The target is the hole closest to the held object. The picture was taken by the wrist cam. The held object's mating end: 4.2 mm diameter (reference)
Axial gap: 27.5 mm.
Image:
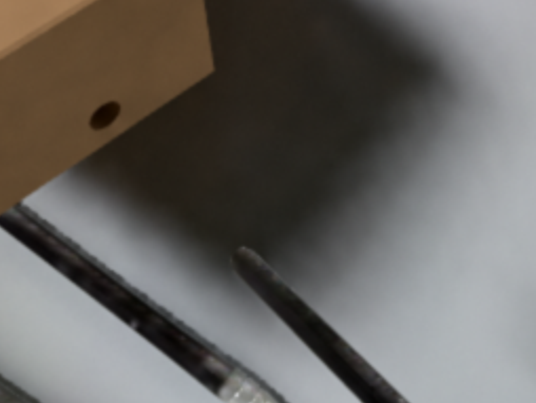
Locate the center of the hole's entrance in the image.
(105, 115)
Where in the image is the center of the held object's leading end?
(236, 253)
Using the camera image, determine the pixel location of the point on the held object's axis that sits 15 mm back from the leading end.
(304, 321)
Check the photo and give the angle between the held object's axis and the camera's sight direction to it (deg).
56.5
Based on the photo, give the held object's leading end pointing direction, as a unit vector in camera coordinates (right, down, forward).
[-0.68, -0.62, 0.39]
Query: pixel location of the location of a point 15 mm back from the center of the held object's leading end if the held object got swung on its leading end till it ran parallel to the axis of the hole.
(309, 329)
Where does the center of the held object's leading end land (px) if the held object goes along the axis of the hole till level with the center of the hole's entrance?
(109, 123)
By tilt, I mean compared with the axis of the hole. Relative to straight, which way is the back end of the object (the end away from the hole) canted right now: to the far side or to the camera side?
Camera side
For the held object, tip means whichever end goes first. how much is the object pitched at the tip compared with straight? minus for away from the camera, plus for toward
-11.0°
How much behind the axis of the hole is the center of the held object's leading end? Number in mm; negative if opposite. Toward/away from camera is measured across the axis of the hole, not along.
2.3
